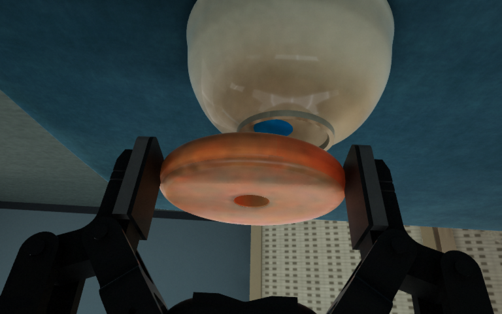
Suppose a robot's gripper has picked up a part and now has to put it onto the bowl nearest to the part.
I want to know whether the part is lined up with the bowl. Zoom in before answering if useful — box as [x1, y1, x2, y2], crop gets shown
[90, 0, 360, 270]
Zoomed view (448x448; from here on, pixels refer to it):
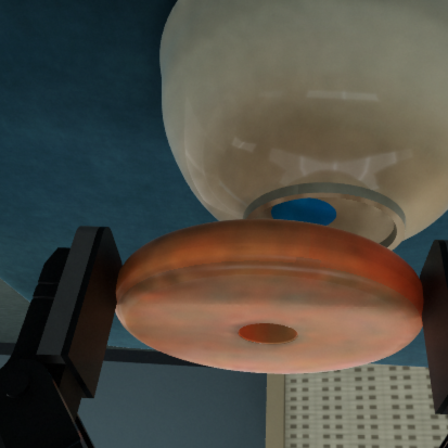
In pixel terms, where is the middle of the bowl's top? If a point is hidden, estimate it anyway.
[322, 234]
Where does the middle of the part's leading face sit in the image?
[270, 290]
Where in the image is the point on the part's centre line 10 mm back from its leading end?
[268, 322]
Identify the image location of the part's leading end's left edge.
[129, 286]
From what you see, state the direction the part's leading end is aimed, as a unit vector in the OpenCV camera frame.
[0.04, -0.89, 0.46]
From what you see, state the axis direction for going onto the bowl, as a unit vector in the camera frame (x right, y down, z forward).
[0.06, -0.91, 0.41]
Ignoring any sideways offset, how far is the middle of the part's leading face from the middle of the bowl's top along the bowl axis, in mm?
20 mm
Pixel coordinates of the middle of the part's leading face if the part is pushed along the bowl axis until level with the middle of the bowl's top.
[273, 231]
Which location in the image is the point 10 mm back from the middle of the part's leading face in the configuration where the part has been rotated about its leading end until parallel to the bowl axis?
[268, 322]
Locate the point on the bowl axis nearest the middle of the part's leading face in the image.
[321, 294]
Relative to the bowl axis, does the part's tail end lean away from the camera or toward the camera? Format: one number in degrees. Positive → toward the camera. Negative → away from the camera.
3.6
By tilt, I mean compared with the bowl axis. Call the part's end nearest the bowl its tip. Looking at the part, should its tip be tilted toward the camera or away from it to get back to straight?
toward
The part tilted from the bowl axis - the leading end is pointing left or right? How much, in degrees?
Left, 1.0°
